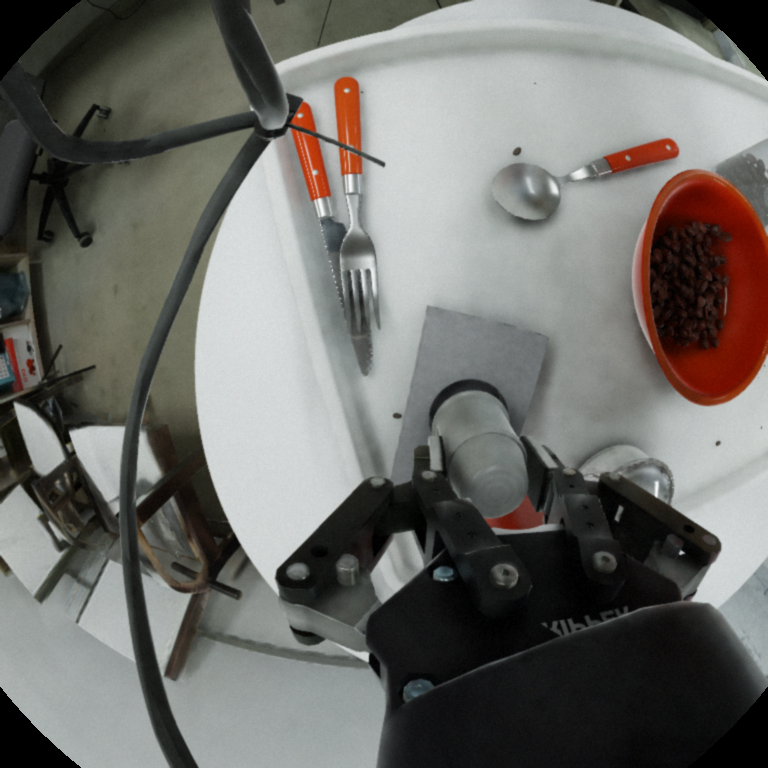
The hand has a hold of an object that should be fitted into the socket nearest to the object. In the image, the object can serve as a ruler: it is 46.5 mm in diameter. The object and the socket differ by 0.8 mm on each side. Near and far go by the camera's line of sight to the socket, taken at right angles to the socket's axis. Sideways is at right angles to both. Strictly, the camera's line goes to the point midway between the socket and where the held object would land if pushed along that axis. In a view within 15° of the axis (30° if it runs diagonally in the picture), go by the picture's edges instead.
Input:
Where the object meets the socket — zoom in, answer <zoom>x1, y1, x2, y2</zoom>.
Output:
<zoom>390, 340, 570, 520</zoom>
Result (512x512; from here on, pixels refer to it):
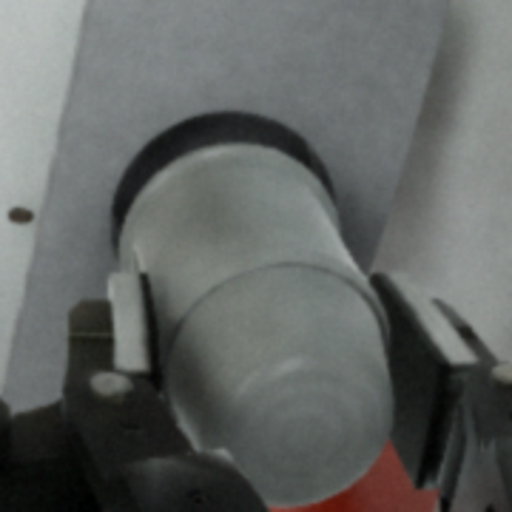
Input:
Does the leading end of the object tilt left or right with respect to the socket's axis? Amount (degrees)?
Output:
1.5° left
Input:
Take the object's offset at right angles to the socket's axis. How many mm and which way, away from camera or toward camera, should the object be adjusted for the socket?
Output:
4.5 mm toward the camera.
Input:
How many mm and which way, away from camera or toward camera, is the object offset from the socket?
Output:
4.5 mm away from the camera.
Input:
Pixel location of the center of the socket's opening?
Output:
(224, 223)
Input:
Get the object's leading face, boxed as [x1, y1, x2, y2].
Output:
[118, 141, 337, 348]
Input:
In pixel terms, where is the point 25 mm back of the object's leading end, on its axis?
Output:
(250, 300)
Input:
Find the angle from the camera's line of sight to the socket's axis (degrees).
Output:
22.6
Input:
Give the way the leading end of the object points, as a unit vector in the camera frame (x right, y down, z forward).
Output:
[0.09, -0.25, 0.96]
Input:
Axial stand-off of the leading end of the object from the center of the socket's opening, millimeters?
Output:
3.2 mm
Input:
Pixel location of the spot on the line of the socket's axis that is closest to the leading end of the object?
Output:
(226, 229)
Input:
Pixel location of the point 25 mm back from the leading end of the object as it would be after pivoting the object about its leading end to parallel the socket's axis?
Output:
(247, 302)
